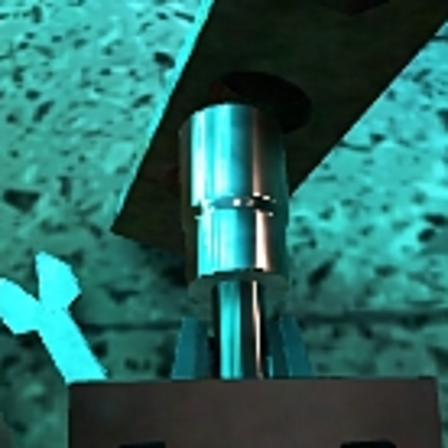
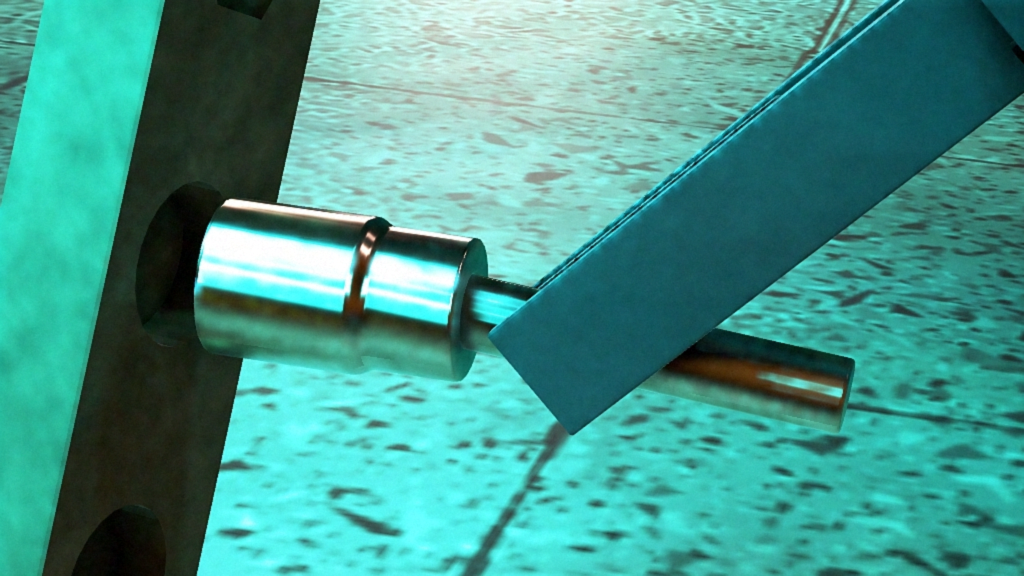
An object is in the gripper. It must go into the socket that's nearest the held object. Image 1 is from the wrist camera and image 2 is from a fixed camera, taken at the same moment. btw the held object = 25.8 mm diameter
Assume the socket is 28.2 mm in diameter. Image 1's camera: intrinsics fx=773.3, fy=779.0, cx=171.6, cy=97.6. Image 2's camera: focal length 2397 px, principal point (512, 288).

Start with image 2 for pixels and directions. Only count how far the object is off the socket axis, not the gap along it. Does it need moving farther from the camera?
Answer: Yes.

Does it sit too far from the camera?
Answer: No.

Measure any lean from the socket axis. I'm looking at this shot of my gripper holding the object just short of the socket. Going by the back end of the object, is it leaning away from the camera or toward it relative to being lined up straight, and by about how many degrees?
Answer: Away from the camera, 13°

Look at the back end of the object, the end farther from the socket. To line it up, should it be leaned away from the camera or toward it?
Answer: Toward it

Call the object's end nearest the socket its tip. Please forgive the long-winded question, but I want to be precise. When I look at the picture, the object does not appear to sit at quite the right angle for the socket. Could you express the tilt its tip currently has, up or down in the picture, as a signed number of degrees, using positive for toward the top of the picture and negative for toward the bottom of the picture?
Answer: -5°

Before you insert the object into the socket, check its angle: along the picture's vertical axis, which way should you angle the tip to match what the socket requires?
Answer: Up
